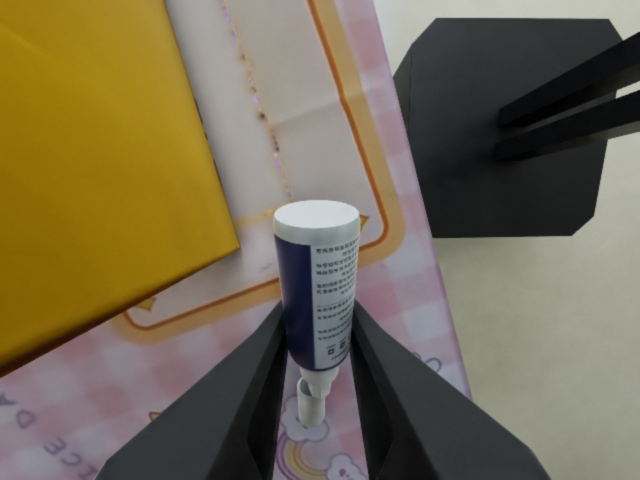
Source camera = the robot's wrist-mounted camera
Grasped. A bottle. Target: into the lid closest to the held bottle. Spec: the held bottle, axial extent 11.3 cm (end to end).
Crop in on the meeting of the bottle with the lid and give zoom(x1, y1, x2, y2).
zoom(240, 310, 380, 450)
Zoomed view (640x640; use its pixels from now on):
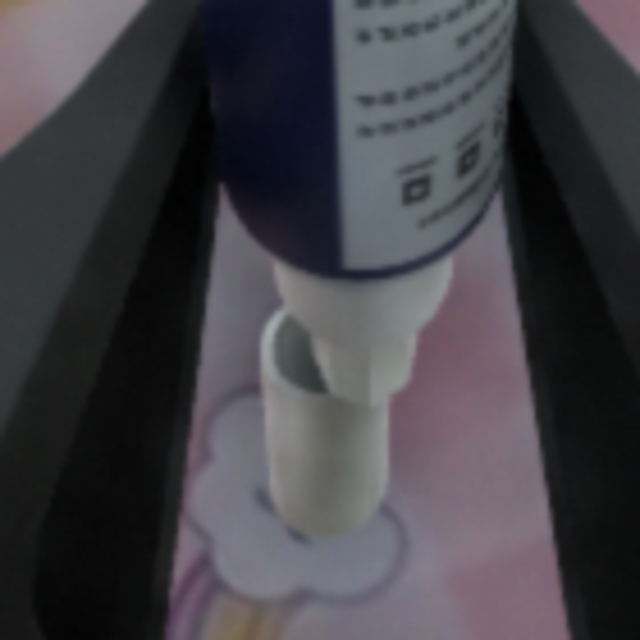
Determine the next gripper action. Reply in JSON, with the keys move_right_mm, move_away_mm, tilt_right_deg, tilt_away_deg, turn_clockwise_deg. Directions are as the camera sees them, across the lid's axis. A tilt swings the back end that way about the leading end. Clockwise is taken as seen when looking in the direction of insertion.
{"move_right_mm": -5.4, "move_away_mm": 6.0, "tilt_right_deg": 1, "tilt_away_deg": 19, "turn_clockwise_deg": 0}
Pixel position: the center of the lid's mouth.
(326, 343)
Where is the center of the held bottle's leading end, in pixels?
(365, 347)
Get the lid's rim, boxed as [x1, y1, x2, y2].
[272, 299, 380, 392]
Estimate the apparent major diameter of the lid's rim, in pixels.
110 px
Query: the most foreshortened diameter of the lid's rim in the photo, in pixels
93 px
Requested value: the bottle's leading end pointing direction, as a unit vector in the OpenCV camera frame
[0.01, 0.89, 0.46]
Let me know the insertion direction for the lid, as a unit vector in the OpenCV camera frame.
[0.01, 0.99, 0.15]
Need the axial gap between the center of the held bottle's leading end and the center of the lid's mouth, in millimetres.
5 mm
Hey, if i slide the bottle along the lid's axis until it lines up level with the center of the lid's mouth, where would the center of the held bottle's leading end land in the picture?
(365, 380)
